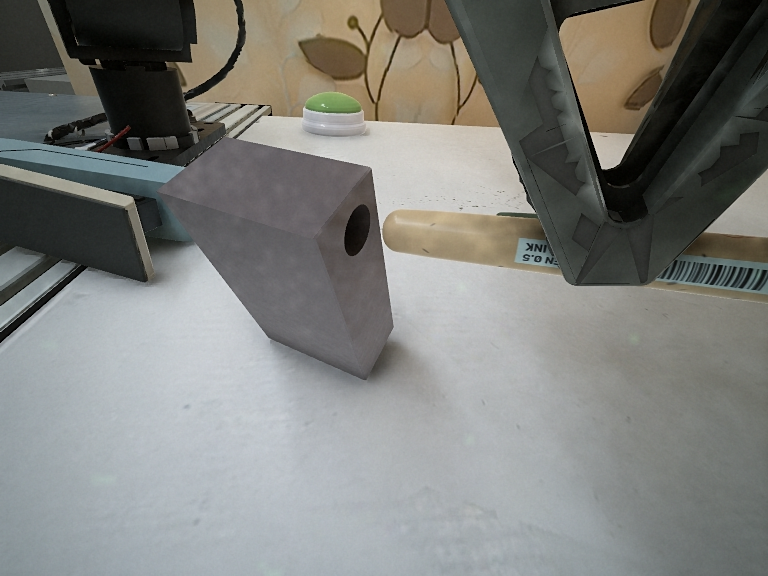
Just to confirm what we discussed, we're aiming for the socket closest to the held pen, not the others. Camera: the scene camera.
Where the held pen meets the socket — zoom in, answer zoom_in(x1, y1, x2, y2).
zoom_in(320, 100, 570, 350)
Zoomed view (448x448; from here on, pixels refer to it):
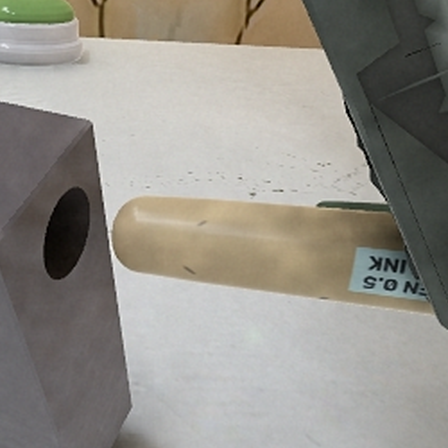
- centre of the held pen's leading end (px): (114, 231)
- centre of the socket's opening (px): (68, 234)
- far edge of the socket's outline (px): (86, 239)
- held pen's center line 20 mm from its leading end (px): (263, 247)
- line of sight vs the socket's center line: 64°
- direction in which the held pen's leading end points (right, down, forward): [-0.96, -0.15, 0.25]
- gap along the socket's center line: 4.3 mm
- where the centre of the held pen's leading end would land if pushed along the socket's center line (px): (86, 224)
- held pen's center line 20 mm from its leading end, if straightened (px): (257, 270)
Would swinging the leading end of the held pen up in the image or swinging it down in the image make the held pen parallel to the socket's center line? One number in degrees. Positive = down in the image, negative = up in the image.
-9
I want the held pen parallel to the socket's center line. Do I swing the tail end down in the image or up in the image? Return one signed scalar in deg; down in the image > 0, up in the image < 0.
+9
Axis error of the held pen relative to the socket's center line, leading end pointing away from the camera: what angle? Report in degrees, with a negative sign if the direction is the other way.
-6
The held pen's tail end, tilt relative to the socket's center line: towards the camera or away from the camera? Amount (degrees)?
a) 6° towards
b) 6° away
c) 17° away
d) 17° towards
b
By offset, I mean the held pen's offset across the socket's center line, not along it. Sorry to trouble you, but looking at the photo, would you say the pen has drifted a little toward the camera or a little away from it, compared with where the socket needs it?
away
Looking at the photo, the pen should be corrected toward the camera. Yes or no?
Yes
